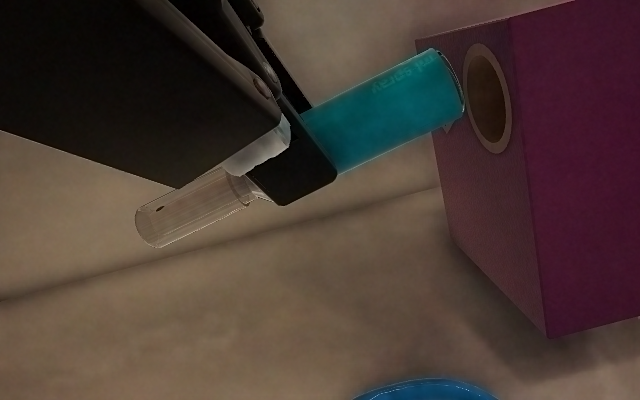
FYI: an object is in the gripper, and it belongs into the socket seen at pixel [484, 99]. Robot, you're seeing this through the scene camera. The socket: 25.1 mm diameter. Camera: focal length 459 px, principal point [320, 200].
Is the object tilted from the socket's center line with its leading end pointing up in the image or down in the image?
up
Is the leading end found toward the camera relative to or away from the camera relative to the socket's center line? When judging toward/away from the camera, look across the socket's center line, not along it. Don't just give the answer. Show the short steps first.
Leading end at [451, 80], socket at [484, 99]
Gap along the axis ≈ 3.3 mm
Pushed straight in, it lands at [461, 77]
Its miss has a component of 18.0 px away from the camera
Scale that way ≈ 1.27 px/mm
Offset = 18.0 / 1.27 = 14.2 mm
Answer: away
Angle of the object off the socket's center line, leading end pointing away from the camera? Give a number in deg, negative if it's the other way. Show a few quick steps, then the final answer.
If it were straight, the object would be seen about 71° from end-on
It's seen about 79° from end-on
Its tail end leans 79 - 71 = 8° away from the camera, so its leading end points toward the camera
Answer: -8
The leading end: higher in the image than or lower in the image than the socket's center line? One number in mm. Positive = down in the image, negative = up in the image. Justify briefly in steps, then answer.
Leading end at [451, 80], socket at [484, 99]
Gap along the axis ≈ 3.3 mm
Pushed straight in, it lands at [461, 77]
Its miss has a component of 27.4 px up in the image
Scale that way ≈ 3.4 px/mm
Offset = 27.4 / 3.4 = 8.1 mm
Answer: -8.1
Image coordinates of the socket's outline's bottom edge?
[493, 143]
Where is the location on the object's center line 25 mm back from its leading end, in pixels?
[378, 116]
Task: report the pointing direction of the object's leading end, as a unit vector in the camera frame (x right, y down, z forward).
[0.89, -0.42, -0.16]
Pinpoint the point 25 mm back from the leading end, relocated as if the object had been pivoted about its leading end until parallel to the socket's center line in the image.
[374, 100]
